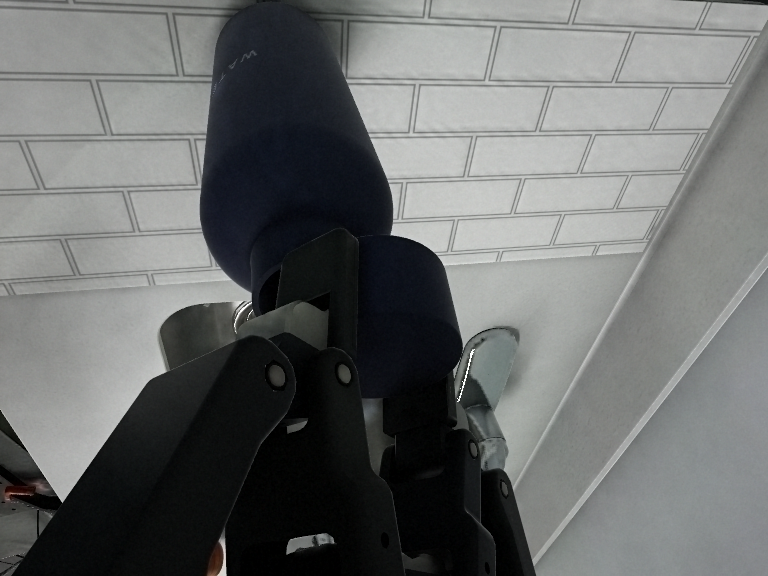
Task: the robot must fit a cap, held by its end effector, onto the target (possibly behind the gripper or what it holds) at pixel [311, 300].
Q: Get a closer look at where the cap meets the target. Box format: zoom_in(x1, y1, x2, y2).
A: zoom_in(130, 30, 570, 470)
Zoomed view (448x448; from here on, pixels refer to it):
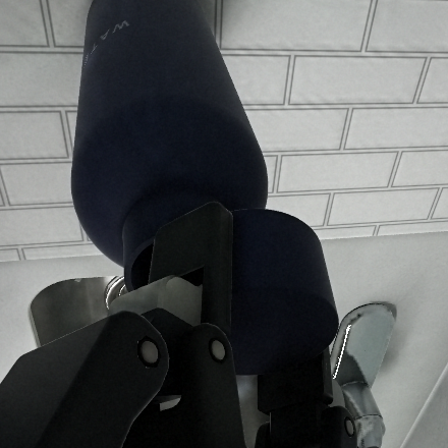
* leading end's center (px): [249, 260]
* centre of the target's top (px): [184, 275]
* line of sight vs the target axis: 43°
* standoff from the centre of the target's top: 8.1 mm
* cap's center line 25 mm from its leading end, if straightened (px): [267, 324]
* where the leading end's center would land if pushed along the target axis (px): [244, 242]
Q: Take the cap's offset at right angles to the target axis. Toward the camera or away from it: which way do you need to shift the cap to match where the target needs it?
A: Away
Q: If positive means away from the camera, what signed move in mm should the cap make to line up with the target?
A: +8.1 mm
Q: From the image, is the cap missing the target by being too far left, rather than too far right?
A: No
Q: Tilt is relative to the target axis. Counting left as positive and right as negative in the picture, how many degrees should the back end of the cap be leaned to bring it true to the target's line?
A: -7°
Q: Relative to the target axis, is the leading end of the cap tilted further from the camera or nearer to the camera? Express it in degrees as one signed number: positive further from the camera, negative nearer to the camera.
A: -7
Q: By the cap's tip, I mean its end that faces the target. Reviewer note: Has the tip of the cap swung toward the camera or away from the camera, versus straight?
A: The tip has swung 7° toward the camera.
